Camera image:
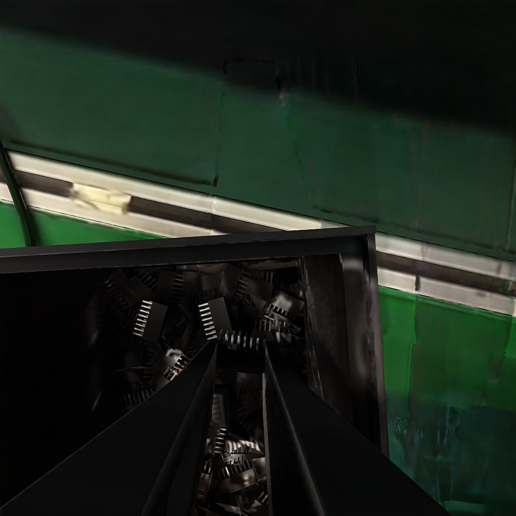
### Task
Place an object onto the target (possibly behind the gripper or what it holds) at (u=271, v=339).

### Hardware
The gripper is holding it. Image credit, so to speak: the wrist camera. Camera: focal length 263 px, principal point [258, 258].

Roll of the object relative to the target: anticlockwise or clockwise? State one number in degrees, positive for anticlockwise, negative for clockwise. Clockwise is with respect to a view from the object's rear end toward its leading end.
-1
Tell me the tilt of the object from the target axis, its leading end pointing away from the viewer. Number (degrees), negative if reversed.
-11
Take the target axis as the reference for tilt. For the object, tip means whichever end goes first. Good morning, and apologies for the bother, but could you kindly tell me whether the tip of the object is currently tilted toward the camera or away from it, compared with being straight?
Toward
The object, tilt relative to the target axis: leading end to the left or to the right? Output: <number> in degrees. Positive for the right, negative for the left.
3
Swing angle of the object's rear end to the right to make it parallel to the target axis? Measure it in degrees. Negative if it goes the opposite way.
3
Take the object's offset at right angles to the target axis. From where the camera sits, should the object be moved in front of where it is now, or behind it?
behind
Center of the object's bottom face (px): [242, 347]
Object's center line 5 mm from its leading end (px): [240, 353]
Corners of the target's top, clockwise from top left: [252, 329], [291, 333], [290, 349], [251, 346]
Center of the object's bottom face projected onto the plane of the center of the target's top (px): [246, 328]
